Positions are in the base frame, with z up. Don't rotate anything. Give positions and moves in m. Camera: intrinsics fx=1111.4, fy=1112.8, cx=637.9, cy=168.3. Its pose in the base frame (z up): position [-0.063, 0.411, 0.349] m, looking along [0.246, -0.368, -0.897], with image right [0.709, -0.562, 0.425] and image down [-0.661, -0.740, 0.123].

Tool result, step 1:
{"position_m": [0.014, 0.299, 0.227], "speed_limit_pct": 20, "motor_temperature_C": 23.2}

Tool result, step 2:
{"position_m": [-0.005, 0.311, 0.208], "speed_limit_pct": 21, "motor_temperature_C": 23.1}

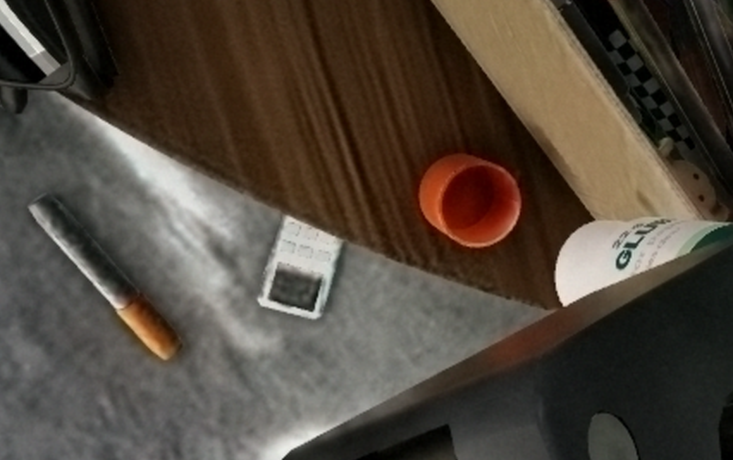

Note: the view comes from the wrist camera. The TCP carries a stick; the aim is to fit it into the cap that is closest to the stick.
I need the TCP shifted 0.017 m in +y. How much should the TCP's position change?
[0.000, 0.017, 0.000]
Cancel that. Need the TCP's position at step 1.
[0.014, 0.299, 0.227]
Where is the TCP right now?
[-0.005, 0.311, 0.208]
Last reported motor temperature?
23.1 C
